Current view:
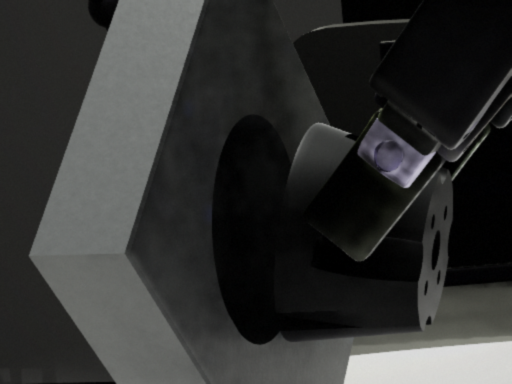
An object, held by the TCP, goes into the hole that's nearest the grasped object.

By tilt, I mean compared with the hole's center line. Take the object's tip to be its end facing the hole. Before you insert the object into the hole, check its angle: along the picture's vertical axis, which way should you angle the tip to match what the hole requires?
Down
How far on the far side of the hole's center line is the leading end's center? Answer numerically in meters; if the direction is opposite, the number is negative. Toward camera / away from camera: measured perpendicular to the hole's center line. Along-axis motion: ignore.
0.0117
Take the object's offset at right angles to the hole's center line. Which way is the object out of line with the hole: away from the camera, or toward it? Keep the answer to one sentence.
It is out of line away from the camera.
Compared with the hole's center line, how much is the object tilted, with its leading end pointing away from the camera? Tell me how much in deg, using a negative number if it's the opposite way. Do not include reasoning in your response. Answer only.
-7
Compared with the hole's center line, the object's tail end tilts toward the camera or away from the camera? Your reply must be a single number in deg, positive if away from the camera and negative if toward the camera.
7
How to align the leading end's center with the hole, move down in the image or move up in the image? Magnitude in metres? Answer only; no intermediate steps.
Up, 0.0013 m
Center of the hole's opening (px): [258, 229]
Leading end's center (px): [305, 232]
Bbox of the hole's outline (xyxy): [211, 115, 300, 344]
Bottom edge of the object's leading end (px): [291, 341]
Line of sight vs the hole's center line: 67 deg
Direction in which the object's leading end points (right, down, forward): [-0.96, -0.13, 0.27]
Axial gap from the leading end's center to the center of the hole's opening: 0.0096 m
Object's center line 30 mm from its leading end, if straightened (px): [406, 229]
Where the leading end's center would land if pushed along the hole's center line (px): [274, 233]
